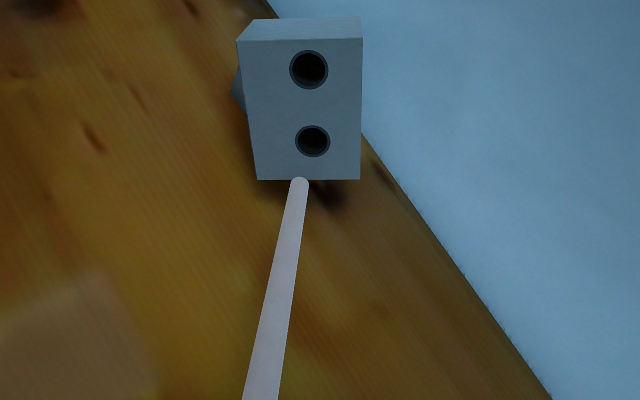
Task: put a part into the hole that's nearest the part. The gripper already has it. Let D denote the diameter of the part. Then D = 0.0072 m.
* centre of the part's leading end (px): (299, 184)
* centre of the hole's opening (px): (312, 141)
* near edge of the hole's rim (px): (314, 128)
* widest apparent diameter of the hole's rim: 30 px
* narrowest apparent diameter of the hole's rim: 27 px
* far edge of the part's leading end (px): (298, 192)
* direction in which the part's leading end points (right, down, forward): [0.05, -0.53, 0.85]
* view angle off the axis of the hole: 27.4°
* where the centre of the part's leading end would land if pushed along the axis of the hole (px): (305, 150)
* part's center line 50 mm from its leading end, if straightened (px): (283, 278)
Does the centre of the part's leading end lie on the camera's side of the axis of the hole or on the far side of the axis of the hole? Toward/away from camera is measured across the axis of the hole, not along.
far side
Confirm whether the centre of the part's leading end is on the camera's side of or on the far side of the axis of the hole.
far side
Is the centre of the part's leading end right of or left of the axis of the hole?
left
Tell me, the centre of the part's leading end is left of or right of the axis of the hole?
left
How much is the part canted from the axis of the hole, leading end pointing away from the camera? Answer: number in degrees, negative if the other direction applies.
+3.6
